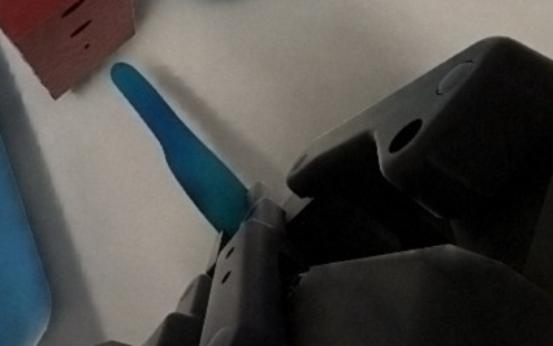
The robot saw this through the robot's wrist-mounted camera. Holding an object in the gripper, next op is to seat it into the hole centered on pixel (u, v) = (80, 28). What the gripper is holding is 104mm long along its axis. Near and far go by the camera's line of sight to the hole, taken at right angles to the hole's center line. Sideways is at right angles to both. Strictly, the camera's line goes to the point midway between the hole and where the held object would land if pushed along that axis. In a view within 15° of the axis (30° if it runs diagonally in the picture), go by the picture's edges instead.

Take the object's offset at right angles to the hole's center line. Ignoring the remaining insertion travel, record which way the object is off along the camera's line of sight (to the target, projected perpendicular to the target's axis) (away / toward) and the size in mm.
Away, 9.6 mm
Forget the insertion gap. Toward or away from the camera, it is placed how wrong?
Too far away from the camera
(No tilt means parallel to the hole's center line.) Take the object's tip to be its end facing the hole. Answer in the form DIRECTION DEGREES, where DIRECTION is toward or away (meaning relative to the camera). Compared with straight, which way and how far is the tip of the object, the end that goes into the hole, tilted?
away 21.1
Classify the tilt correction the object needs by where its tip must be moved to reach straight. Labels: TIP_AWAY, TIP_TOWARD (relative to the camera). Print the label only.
TIP_TOWARD
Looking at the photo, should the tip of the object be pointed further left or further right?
It should be pointed further left.
